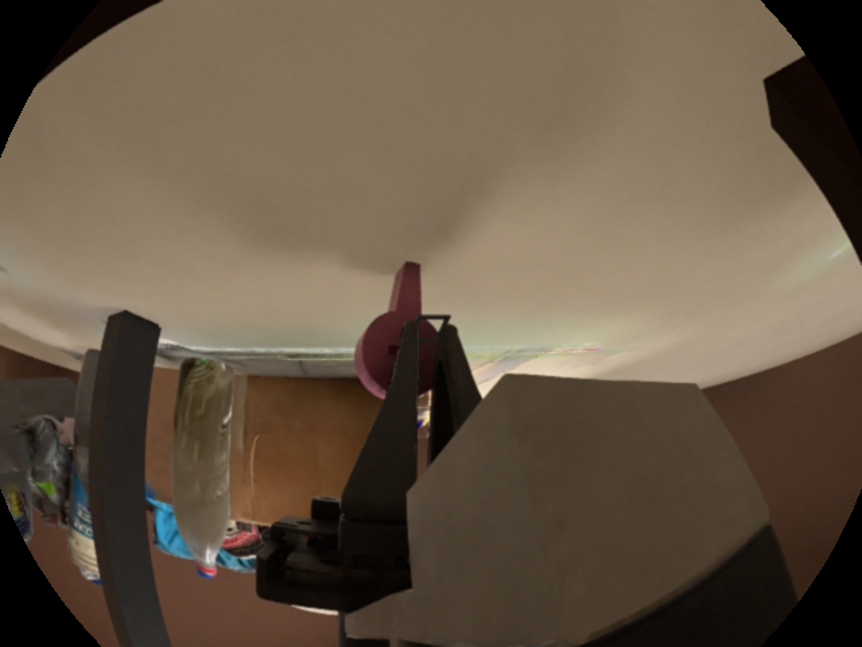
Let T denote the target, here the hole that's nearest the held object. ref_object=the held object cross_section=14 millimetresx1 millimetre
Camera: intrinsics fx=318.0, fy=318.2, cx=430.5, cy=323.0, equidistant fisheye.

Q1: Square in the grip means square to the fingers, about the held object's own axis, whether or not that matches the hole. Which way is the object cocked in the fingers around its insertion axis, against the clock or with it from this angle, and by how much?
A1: Against the clock, 10°
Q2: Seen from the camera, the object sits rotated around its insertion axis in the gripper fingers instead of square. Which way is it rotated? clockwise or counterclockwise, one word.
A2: counterclockwise
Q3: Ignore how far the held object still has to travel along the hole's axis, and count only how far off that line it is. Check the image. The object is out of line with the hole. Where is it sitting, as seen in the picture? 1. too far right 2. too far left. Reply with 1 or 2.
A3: 1
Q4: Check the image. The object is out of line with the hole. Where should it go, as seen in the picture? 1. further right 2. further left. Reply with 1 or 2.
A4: 2
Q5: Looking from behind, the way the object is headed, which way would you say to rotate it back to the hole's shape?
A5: Clockwise.
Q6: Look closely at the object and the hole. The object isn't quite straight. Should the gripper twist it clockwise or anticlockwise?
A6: clockwise
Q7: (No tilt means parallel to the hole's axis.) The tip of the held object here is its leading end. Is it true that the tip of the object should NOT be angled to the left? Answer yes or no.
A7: no
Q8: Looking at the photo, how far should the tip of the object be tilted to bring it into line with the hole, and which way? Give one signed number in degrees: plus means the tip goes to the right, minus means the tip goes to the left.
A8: -11°
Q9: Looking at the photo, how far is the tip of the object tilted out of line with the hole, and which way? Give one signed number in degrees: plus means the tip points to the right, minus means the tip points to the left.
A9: 11°
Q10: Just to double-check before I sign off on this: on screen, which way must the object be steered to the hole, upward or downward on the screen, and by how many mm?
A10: Downward, 2.7 mm
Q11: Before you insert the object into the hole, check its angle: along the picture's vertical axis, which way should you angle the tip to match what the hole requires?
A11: Up
